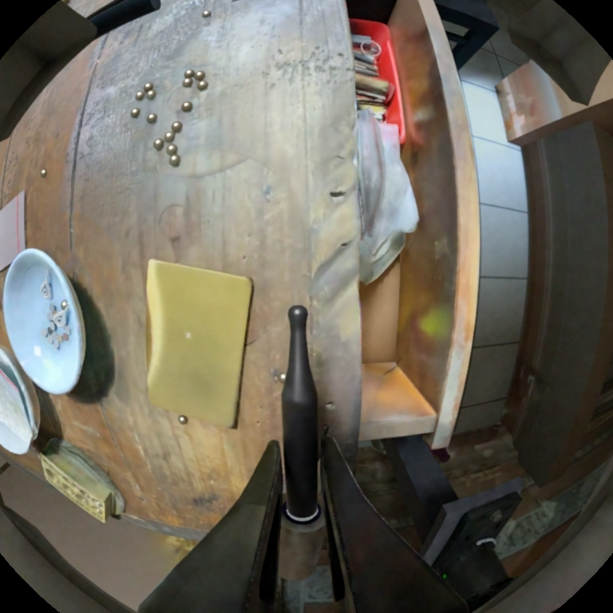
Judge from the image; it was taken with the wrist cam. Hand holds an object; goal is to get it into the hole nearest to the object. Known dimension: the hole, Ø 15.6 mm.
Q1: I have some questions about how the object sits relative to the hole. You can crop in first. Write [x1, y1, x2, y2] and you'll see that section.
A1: [230, 410, 350, 530]
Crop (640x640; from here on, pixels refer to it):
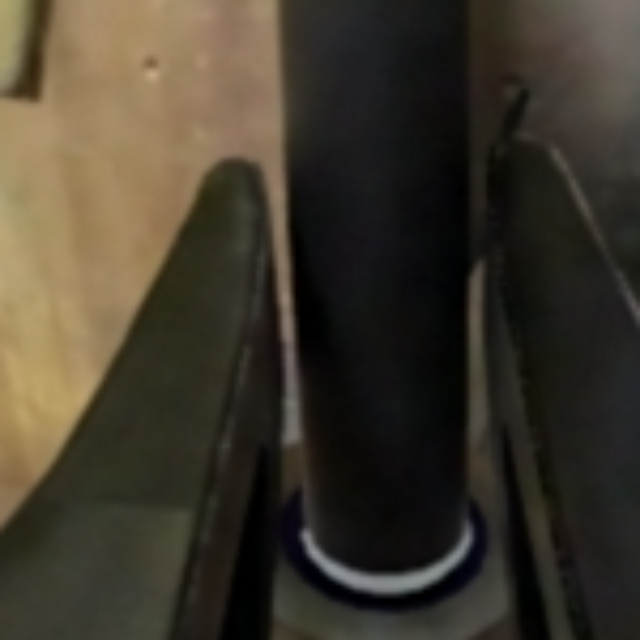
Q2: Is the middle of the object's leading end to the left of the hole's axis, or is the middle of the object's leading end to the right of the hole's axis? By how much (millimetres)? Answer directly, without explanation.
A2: 0.5 mm right
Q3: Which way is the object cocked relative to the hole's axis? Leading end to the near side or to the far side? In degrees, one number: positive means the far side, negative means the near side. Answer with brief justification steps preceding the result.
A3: If it were straight, the object would be seen about 35° from end-on
It's seen about 43° from end-on
Its back end leans 43 - 35 = 8° to the far side, so its leading end points to the near side
Final answer: -8
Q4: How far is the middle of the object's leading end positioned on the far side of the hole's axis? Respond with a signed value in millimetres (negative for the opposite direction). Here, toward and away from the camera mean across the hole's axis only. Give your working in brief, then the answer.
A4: Leading end at [388, 550], hole at [384, 532]
Gap along the axis ≈ 1.6 mm
Pushed straight in, it lands at [386, 560]
Its miss has a component of 27.5 px to the near side
Scale that way ≈ 9.09 px/mm
Offset = 27.5 / 9.09 = 3.0 mm
Final answer: -3.0
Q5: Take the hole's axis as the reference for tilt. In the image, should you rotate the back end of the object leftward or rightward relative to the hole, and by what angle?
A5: Rightward, 6°
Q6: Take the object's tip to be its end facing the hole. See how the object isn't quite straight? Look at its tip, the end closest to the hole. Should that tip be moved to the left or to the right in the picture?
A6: Left
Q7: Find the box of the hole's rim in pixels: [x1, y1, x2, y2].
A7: [289, 464, 478, 605]
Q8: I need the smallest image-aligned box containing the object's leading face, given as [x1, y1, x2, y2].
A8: [312, 502, 463, 601]
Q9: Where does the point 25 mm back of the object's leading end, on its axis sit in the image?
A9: [381, 326]
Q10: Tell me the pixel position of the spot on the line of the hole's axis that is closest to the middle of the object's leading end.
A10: [385, 522]
